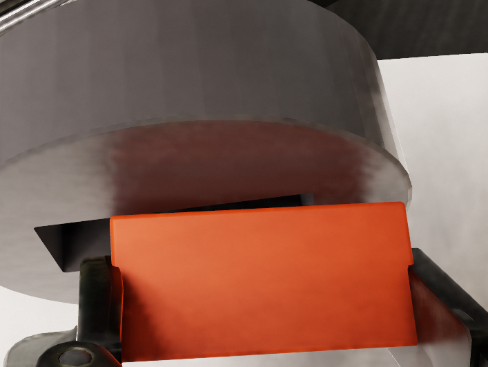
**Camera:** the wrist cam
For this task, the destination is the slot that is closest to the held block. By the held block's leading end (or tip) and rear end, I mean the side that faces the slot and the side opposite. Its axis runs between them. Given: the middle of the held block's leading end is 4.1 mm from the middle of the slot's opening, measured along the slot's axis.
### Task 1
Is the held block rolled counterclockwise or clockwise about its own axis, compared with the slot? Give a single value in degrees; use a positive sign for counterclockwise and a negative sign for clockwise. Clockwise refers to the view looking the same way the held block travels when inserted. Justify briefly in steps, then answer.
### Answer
Across its leading end, its midline runs from x=109, y=224 to x=383, y=210
Matched to the slot, that would run from x=111, y=227 to x=389, y=207
So it's rolled about 9° clockwise
Final answer: -9

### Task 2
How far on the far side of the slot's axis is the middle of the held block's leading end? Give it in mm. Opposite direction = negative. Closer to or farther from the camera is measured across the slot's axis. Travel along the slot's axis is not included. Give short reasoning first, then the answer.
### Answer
Leading end at x=247, y=217, slot at x=178, y=236
Gap along the axis ≈ 4.1 mm
Pushed straight in, it lands at x=245, y=199
Its miss has a component of 28.3 px towards the camera
Scale that way ≈ 1.78 px/mm
Offset = 28.3 / 1.78 = 15.9 mm
Final answer: -15.9

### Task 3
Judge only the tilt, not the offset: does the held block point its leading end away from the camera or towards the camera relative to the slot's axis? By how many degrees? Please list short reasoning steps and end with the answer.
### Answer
If it were straight, the held block would be seen about 67° from end-on
It's seen about 82° from end-on
Its rear end leans 82 - 67 = 15° away from the camera, so its leading end points towards the camera
Final answer: 15° towards

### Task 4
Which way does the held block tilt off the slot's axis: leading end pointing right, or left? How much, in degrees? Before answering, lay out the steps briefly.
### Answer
Leading end at x=247, y=217
20 mm back along its center line: x=256, y=313
If it were straight, that would be at x=261, y=309
The difference has a component of 4.4 px left
At about 4.94 px/mm, that's 4.4 / 4.94 = 0.9 mm
Its rear end leans asin(0.9 / 20) = 3° that way, so its leading end points right
Final answer: 3° right
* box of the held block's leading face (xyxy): [109, 200, 406, 232]
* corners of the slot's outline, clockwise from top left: x=32, y=227, x=314, y=192, x=309, y=244, x=63, y=273
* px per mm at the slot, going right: 4.2
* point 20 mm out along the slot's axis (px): x=186, y=320
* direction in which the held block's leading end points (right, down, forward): [-0.05, -0.96, 0.27]
